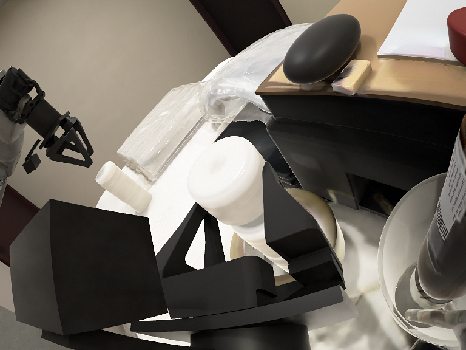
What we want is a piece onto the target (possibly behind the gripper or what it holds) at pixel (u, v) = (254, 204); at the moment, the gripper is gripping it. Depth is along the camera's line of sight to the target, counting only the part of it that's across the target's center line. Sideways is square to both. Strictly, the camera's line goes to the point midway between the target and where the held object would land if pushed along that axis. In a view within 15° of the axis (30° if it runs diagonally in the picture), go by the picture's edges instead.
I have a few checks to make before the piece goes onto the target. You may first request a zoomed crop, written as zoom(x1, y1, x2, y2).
zoom(200, 150, 320, 270)
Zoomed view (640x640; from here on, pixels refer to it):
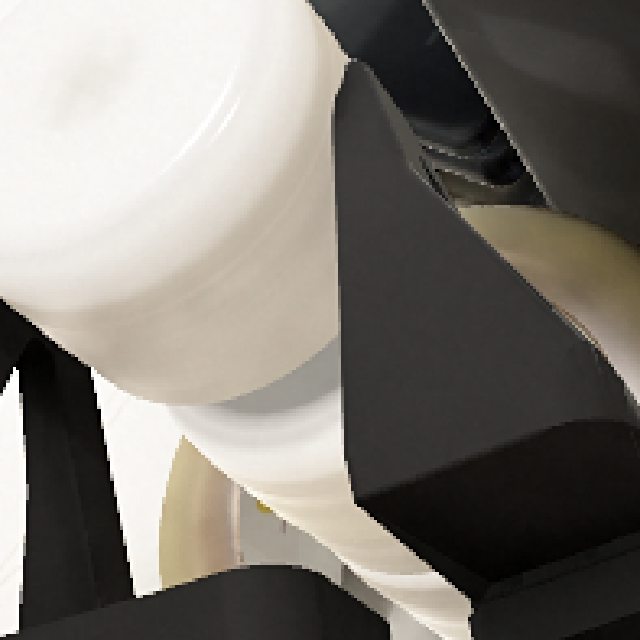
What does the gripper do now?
Swing the piece's upper end 3 degrees away from the camera, pivoting on its leading end. Then guide it straight on.
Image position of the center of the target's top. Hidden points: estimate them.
[289, 291]
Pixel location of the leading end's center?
[229, 226]
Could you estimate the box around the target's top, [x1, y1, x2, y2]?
[150, 152, 443, 444]
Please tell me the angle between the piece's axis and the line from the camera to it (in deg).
45
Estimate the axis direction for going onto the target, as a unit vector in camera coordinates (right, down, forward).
[0.54, 0.59, 0.60]
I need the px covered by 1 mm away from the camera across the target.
4.9
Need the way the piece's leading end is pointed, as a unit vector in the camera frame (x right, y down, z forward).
[0.53, 0.56, 0.64]
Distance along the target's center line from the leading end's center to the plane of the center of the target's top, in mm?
18 mm
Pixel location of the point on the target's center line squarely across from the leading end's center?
[227, 226]
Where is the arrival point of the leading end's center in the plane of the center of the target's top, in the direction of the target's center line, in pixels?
[291, 291]
